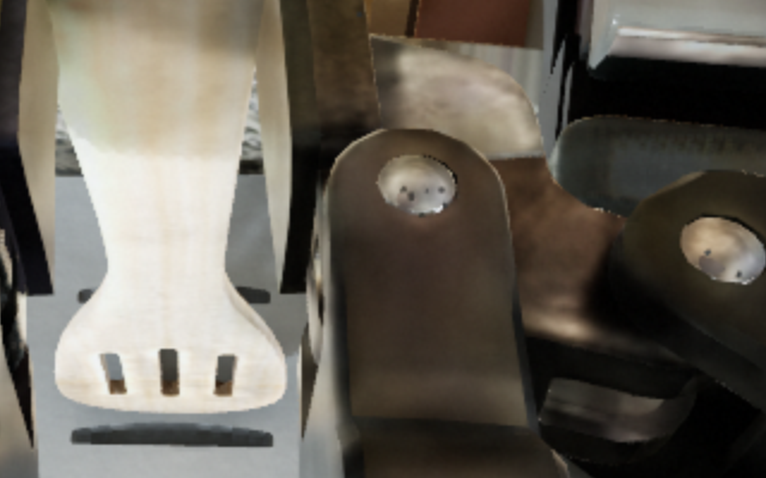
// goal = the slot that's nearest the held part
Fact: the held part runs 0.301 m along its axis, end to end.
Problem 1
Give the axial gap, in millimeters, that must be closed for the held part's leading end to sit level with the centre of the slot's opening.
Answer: Hard to tell from nearly end-on: probably 0 to 16 mm. A side view would settle it.
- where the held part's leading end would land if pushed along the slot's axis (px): (171, 408)
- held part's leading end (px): (171, 406)
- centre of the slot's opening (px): (171, 433)

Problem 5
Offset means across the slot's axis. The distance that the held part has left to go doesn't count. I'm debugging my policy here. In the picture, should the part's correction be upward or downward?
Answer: Downward

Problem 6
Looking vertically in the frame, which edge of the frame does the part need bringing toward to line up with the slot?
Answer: The bottom edge

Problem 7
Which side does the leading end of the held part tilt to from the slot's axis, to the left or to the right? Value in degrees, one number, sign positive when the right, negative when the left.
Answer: -1.3

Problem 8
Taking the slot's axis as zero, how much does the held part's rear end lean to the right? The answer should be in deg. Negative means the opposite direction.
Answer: 1.3

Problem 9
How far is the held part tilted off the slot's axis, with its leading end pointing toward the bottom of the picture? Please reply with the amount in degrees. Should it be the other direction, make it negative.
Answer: -5.0

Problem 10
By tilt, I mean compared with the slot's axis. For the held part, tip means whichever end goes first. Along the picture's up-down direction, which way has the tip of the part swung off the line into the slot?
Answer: Upward
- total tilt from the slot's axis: 5.1 degrees
